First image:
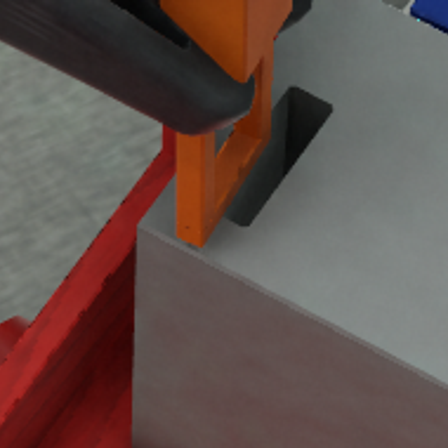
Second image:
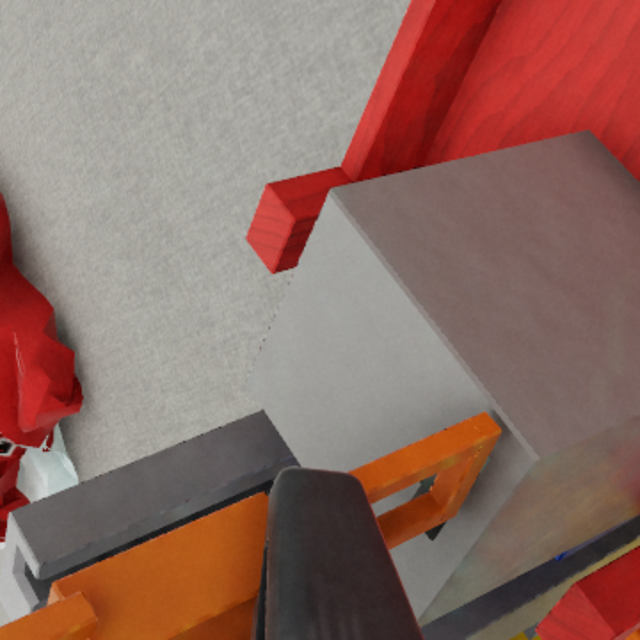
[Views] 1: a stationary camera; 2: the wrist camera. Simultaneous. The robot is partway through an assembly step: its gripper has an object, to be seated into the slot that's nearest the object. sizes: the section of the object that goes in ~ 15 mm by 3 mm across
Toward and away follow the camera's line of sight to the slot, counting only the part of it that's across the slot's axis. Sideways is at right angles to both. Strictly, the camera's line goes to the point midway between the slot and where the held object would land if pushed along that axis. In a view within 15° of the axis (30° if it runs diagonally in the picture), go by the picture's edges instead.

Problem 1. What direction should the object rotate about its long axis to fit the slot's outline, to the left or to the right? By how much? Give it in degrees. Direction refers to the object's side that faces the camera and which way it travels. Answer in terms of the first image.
left, 4°
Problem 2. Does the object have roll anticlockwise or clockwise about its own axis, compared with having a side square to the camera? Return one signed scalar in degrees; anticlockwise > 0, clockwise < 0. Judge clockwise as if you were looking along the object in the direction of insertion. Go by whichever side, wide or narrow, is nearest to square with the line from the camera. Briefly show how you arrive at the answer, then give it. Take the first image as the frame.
Across its leading end, its midline runs from [210, 182] to [237, 193]
Square to the camera, that would run from [208, 187] to [239, 188]
So it's rolled about 26° clockwise
So: -26
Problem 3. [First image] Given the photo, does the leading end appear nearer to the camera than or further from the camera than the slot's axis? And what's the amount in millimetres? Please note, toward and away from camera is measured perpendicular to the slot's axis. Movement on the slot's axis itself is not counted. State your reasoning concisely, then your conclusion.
The first image: leading end at [223, 187], slot at [269, 155]
The second image: leading end at [470, 464], slot at [447, 482]
Let g be the gap along the axis, d the offset away from the first image's camera, and s the offset to the right in the first image
s ≈ -4.3 mm
In the first image it looks -3.4 mm out along the axis: 0.57 g + 0.82 d + 0.01 s = -3.4
In the second image it looks -3.1 mm out along the axis: 0.8 g + 0.39 d + 0.45 s = -3.1
Solving: g = 0.8 mm, d = -4.7 mm
So: nearer, 4.7 mm
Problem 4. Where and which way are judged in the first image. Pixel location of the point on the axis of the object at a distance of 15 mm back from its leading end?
[225, 96]
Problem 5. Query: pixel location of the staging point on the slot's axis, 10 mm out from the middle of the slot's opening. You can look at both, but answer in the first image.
[273, 97]
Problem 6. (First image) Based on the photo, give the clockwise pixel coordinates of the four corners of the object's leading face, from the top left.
[244, 126], [271, 138], [202, 250], [174, 238]
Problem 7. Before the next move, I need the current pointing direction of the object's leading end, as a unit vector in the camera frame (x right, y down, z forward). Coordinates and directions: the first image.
[-0.01, 0.51, 0.86]
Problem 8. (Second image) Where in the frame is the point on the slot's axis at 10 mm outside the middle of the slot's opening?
[377, 513]
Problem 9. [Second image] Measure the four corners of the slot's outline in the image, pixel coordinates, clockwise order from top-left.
[463, 419], [491, 456], [432, 542], [406, 506]
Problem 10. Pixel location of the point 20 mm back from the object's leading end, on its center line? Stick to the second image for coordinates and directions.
[324, 534]
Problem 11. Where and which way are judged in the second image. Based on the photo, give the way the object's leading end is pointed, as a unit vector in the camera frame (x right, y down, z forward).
[0.75, -0.24, 0.62]
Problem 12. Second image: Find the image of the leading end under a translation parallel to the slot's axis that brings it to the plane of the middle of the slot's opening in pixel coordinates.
[476, 461]
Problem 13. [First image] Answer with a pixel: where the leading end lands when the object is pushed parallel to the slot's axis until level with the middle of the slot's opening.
[223, 193]
